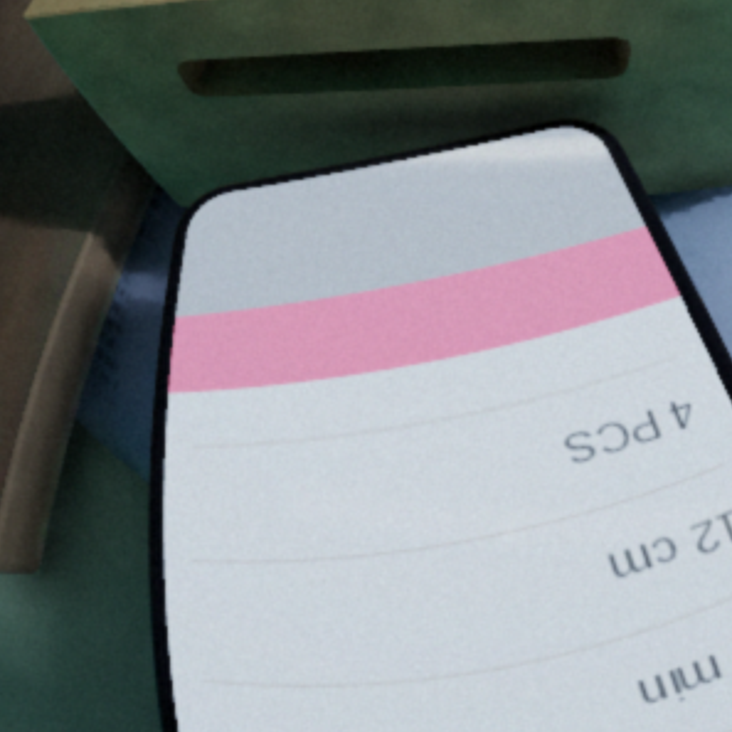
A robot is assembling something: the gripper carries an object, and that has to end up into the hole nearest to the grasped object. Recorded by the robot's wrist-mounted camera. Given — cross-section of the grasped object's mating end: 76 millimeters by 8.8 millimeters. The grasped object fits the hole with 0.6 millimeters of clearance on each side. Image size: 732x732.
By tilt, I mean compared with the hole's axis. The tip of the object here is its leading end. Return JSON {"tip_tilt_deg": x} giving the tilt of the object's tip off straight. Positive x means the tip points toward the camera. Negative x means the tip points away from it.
{"tip_tilt_deg": -14}
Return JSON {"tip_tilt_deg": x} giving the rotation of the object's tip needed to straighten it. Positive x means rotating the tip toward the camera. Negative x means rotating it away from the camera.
{"tip_tilt_deg": 14}
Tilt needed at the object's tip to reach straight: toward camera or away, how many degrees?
Toward, 14°
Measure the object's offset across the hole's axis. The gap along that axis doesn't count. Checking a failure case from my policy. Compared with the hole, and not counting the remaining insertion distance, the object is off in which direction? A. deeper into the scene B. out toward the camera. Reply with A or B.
A
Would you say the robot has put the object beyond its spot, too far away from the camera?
Yes
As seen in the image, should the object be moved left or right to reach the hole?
Left
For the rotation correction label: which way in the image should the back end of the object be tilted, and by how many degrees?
Left, 8°
